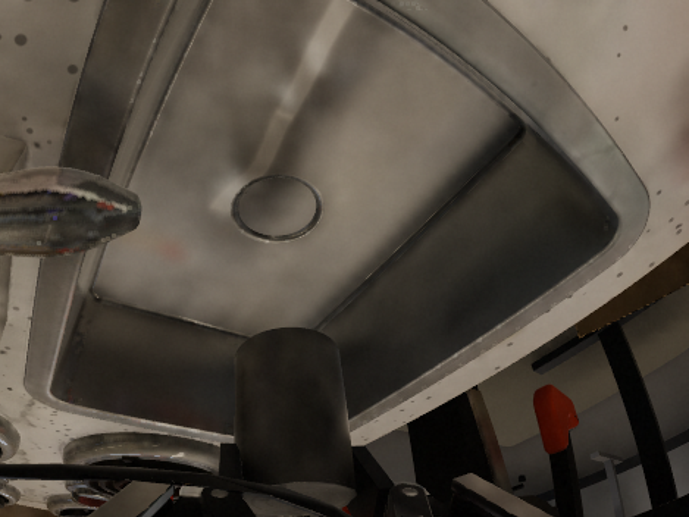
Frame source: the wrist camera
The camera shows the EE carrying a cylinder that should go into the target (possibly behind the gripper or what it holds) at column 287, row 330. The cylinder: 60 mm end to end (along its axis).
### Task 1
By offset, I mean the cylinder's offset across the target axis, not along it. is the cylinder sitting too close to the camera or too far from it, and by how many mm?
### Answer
too far from the camera, 18.9 mm

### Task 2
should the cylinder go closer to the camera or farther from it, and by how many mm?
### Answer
closer to the camera, 18.9 mm

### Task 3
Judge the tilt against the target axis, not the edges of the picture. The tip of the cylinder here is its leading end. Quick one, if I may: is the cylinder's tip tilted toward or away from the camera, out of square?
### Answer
Away

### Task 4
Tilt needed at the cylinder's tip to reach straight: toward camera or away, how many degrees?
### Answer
Toward, 4°

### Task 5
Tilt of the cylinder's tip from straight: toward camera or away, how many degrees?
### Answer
Away, 4°

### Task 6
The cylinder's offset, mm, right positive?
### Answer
-1.1 mm
